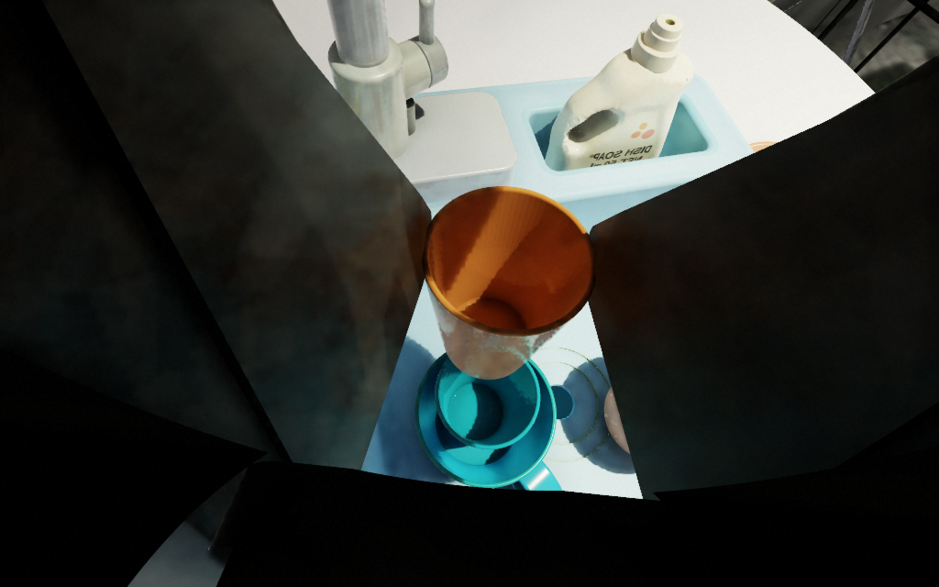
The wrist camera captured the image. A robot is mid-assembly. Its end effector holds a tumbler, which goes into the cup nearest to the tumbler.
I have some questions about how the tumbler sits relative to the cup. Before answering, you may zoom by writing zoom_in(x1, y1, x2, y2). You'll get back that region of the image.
zoom_in(330, 180, 660, 510)
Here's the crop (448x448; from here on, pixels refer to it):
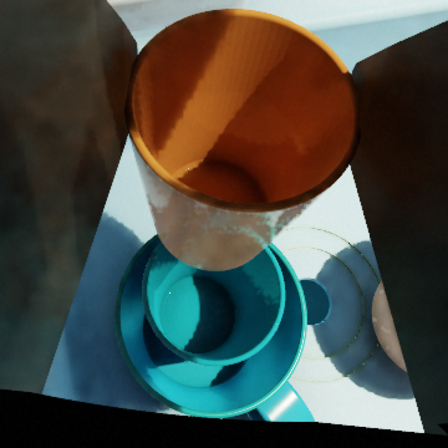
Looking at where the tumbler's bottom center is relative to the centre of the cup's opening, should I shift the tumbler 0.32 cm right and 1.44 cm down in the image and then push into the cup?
No. Swing the tumbler's rear end 4° down in the image, pivoting on its bottom. Then make that move, and push it straight in.
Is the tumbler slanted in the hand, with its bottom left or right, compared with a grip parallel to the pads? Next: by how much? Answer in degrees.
left, 2°
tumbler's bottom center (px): (212, 213)
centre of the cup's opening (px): (214, 288)
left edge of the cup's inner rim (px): (146, 287)
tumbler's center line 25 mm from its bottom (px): (224, 170)
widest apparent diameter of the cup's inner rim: 138 px
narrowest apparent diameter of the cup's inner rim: 132 px
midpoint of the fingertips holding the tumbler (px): (236, 75)
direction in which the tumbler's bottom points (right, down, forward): [-0.07, 0.47, 0.88]
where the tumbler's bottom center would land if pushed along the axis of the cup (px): (202, 238)
